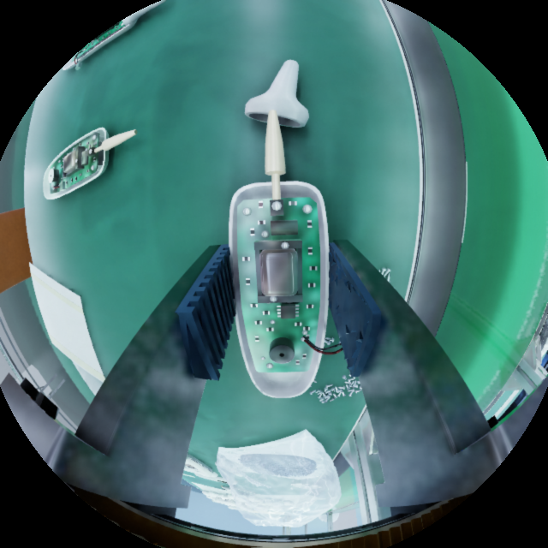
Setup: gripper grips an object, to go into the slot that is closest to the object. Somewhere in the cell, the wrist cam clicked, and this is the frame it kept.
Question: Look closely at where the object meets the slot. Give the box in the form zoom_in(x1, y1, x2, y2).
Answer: zoom_in(200, 60, 320, 180)
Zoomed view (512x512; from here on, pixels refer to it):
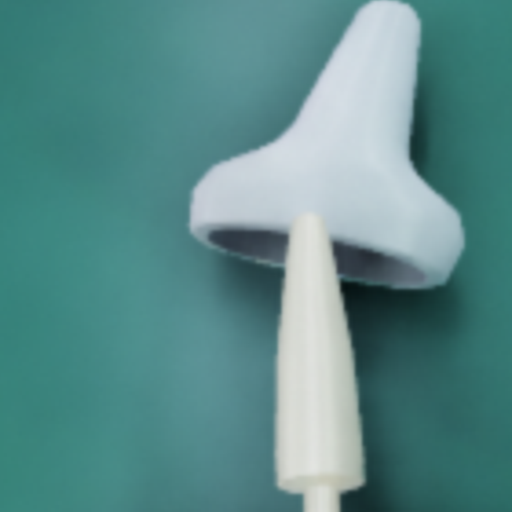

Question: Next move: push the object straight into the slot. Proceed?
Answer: No. Tilt the object's tail end 15° left and 9° away from the camera, pivoting on its leading end. Move the object 13.6 mm away from the camera. Then slide it straight in.
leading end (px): (308, 221)
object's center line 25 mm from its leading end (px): (321, 489)
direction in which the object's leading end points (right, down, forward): [-0.04, -0.97, -0.23]
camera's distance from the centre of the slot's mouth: 9.3 cm
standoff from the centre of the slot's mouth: 2.5 mm
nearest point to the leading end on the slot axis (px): (309, 275)
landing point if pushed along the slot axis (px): (315, 197)
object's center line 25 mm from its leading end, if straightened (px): (234, 489)
